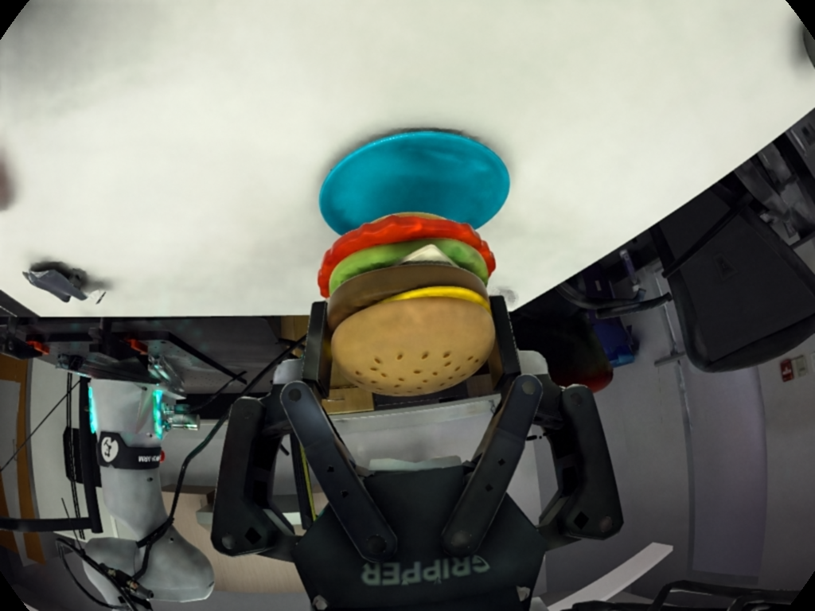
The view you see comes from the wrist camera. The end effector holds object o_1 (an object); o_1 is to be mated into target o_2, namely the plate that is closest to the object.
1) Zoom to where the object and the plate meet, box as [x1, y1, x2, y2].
[210, 100, 580, 470]
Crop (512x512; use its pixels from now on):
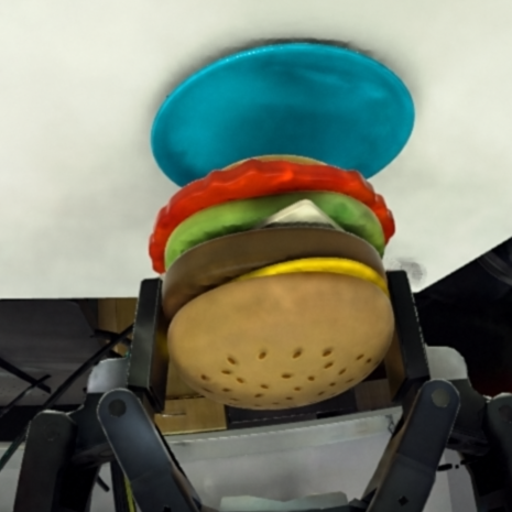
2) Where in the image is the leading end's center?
[268, 214]
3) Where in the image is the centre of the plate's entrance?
[284, 142]
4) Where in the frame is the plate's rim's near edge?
[273, 51]
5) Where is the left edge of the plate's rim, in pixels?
[161, 164]
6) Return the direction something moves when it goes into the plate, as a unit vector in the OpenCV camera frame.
[-0.13, -0.94, 0.32]
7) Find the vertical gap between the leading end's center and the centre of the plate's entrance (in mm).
29.7 mm
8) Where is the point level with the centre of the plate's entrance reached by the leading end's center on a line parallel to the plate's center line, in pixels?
[258, 146]
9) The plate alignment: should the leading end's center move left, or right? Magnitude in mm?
Right, 9.6 mm
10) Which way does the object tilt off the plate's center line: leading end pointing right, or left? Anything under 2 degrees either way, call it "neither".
neither
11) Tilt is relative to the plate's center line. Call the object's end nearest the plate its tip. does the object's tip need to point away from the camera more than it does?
no
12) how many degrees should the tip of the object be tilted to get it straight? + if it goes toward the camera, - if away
+9.9°
